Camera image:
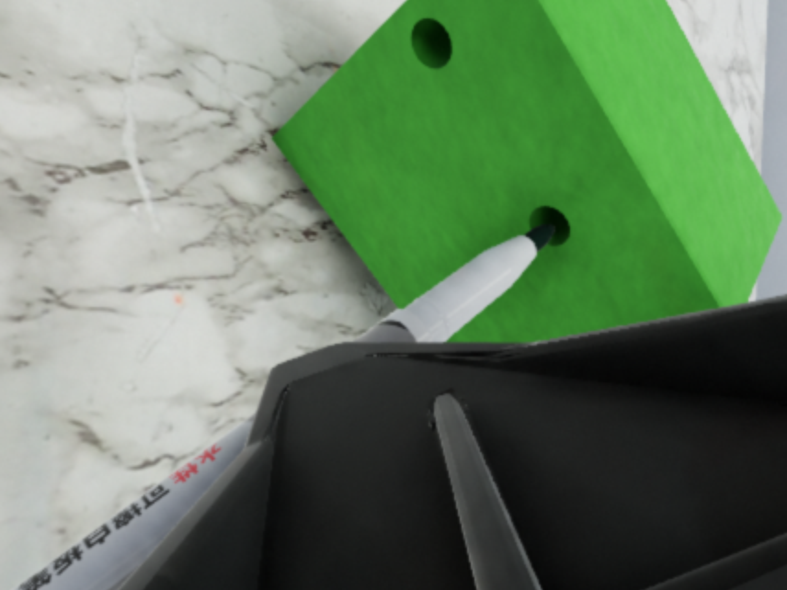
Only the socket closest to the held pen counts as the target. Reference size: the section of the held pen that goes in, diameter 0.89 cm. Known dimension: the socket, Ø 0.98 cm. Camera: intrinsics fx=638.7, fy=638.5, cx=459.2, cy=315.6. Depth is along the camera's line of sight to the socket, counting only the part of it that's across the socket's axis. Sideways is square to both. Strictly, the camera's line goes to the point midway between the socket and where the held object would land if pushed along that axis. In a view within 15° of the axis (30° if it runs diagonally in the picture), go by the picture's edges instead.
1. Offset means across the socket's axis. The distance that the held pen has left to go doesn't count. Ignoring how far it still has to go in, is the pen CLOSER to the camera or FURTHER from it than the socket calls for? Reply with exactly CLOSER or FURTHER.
CLOSER

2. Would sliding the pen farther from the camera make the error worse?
No

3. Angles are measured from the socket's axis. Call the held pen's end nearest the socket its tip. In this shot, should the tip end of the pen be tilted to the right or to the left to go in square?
It should be tilted to the left.

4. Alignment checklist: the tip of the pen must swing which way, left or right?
left

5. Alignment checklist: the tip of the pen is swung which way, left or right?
right

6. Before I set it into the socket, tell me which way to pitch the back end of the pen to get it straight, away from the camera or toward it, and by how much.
Toward the camera by 9°
